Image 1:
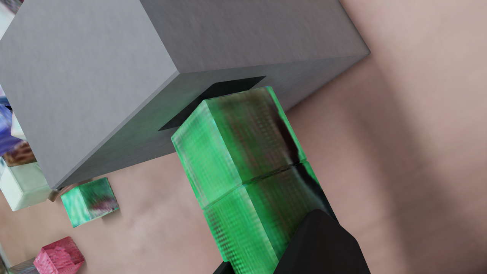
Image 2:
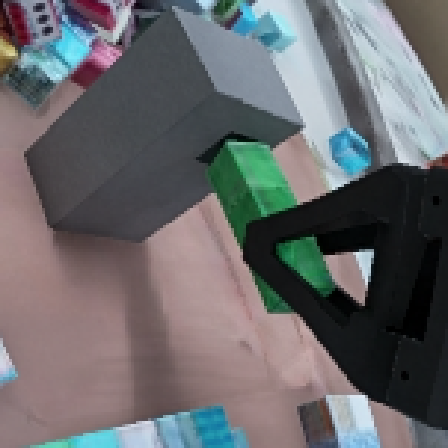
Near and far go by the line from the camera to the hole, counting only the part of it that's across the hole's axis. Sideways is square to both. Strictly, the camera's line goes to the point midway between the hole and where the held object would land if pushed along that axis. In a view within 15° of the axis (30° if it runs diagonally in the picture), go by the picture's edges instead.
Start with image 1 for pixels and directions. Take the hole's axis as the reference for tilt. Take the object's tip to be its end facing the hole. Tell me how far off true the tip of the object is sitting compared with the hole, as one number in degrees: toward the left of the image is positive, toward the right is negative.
-4°

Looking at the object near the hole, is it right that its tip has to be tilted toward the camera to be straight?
Yes
